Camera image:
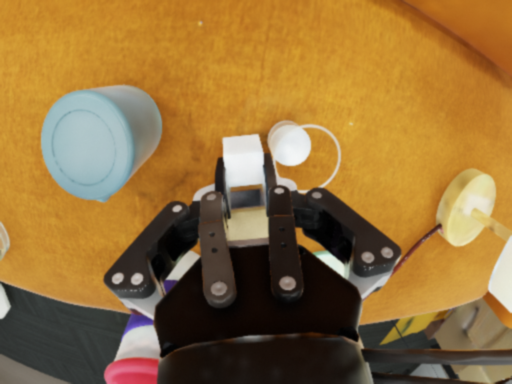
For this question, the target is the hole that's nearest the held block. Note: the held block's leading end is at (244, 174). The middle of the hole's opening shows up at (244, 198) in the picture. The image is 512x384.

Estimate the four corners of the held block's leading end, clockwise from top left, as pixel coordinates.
(226, 167), (259, 163), (264, 183), (227, 187)

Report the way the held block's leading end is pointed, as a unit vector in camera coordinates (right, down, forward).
[0.04, 0.77, 0.64]

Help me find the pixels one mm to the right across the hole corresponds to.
1.4

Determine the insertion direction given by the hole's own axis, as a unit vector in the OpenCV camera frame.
[0.06, 0.89, 0.44]

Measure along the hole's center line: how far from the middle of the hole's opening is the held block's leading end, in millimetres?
20 mm

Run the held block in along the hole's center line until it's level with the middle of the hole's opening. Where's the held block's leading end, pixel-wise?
(246, 200)

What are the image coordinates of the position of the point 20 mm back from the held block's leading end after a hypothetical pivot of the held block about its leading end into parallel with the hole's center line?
(242, 147)

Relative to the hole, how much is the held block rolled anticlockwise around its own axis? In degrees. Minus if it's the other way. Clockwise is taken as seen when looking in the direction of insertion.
-1

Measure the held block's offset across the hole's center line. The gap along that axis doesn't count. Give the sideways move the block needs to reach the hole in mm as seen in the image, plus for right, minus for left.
-2 mm

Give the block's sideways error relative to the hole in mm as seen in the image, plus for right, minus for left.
+2 mm

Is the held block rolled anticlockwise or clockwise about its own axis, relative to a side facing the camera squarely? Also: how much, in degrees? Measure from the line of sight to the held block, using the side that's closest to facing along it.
Anticlockwise, 2°

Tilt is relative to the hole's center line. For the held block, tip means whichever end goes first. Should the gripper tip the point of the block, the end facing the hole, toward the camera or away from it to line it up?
Toward the camera

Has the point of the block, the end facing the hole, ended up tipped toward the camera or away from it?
Away from it

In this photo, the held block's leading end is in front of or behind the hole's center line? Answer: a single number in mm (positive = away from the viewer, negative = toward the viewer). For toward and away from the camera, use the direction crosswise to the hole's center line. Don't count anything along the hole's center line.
-4

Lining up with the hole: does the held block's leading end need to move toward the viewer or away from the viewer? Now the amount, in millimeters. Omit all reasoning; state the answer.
Away, 4 mm

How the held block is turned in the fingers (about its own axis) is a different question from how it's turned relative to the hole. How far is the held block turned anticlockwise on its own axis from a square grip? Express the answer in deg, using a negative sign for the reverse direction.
2
